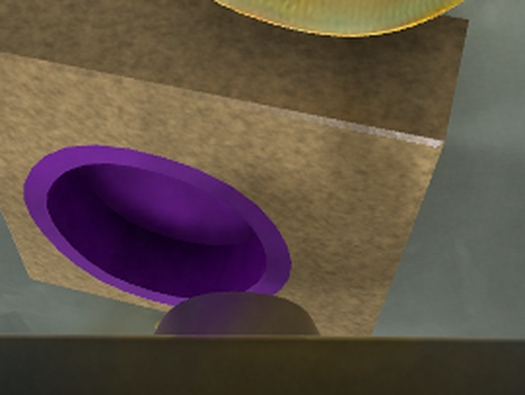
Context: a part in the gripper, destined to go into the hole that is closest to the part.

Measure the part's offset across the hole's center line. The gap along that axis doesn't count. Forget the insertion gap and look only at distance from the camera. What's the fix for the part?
Move it away from the camera.
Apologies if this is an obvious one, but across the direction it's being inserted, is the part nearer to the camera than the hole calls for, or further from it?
nearer
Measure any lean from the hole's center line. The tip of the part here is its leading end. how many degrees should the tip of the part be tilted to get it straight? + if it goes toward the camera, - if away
+5°
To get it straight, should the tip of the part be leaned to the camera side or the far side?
Lean it 5° to the camera side.
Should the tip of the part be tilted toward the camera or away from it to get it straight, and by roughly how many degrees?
Toward the camera, 5°
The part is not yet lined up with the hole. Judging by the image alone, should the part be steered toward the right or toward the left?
Toward the left
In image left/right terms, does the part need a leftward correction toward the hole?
Yes
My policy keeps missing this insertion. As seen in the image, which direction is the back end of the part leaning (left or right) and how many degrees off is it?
Right, 15 degrees
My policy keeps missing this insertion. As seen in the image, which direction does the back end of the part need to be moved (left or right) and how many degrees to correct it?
Left, 15 degrees
